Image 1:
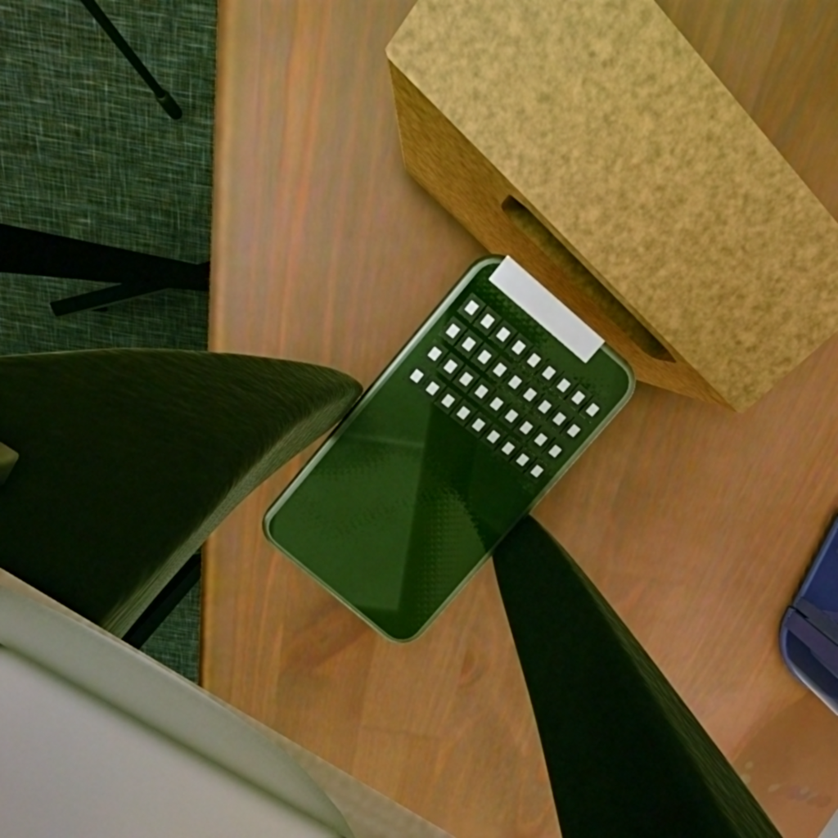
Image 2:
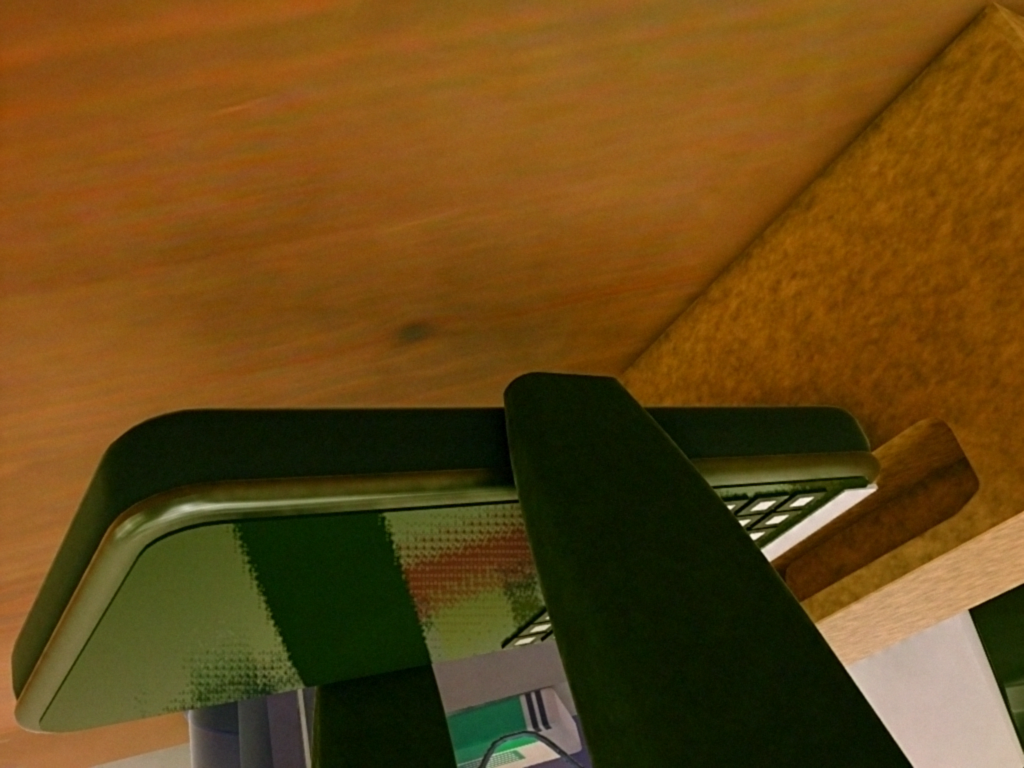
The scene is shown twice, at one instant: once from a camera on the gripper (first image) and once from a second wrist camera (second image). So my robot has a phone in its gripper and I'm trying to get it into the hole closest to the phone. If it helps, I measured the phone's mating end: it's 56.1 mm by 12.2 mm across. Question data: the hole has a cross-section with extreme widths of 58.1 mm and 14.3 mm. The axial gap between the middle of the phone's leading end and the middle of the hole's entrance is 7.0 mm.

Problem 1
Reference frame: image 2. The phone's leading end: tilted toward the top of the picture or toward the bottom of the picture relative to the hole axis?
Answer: up

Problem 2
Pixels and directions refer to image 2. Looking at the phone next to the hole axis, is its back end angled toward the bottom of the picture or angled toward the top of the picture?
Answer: down

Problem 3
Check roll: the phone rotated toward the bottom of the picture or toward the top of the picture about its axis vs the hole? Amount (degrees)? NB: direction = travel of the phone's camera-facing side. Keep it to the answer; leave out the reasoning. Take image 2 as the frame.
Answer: up, 1 degree

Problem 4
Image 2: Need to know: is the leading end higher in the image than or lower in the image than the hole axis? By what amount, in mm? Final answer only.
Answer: higher, 3.2 mm

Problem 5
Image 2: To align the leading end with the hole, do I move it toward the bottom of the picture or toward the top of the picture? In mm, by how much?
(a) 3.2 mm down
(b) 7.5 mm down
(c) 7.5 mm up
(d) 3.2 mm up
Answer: a

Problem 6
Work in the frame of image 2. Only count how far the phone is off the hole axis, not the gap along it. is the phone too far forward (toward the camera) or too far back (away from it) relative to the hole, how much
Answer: too far back, 3.1 mm

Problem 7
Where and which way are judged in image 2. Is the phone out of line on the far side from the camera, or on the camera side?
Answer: On the far side from the camera, 3.1 mm.

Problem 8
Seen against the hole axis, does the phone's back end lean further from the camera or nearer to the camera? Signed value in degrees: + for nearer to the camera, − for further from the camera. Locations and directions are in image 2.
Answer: -1

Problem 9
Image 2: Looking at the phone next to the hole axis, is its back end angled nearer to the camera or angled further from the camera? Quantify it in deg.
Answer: further, 1 degree
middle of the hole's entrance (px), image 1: [588, 284]
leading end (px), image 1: [565, 310]
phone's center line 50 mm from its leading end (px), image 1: [448, 454]
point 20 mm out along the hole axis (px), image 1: [530, 345]
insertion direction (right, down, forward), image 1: [0.65, -0.73, -0.22]
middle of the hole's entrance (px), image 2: [817, 540]
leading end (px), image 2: [770, 521]
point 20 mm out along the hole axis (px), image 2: [725, 542]
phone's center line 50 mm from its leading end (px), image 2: [499, 552]
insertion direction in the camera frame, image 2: [0.85, 0.07, 0.52]
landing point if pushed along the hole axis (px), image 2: [801, 521]
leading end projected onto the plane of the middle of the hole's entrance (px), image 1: [585, 289]
